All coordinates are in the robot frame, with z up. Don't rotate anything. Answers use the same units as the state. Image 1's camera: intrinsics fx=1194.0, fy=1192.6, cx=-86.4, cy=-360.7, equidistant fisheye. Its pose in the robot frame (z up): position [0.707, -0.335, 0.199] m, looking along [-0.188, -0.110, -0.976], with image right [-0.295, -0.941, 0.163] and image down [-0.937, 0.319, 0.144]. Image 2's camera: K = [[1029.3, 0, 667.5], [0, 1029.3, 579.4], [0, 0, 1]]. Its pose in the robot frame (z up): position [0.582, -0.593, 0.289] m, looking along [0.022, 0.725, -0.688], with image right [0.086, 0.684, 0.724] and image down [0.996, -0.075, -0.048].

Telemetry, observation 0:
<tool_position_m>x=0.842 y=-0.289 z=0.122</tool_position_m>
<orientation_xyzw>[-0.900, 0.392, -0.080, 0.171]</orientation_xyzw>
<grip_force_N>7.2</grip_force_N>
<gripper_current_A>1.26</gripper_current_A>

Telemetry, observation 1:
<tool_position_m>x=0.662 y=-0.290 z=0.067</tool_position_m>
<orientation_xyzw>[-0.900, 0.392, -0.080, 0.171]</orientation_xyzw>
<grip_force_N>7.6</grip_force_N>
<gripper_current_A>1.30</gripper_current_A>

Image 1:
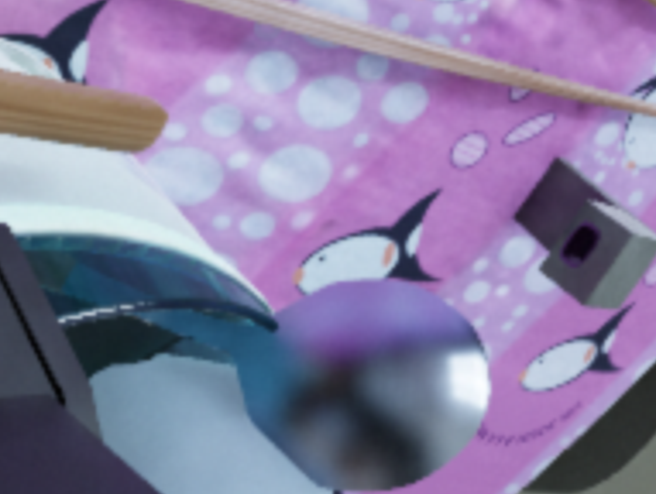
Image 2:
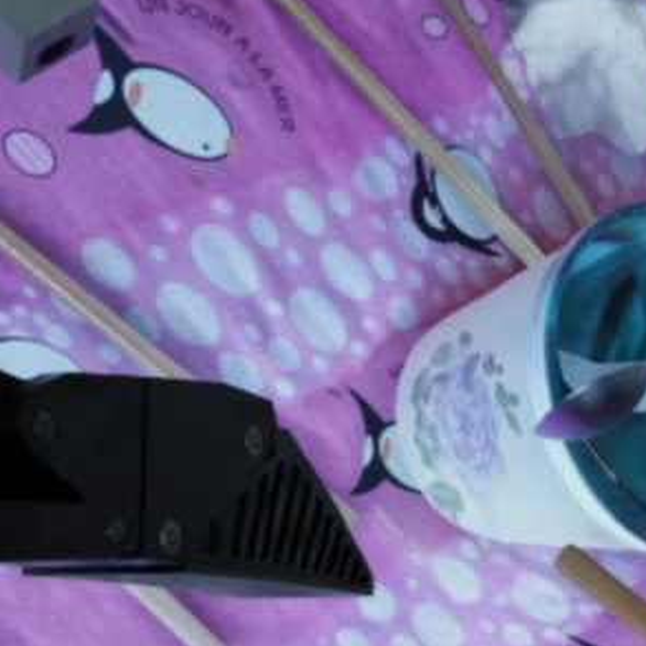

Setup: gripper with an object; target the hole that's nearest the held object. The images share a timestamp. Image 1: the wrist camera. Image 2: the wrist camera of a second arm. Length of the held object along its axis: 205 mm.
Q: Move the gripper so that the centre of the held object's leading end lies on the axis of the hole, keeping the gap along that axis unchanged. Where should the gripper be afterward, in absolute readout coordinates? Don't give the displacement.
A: x=0.661 y=-0.289 z=0.065
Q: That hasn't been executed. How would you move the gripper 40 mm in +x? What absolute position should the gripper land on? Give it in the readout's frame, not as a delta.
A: x=0.702 y=-0.290 z=0.067
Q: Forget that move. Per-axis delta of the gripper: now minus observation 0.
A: x=-0.180 y=-0.001 z=-0.055
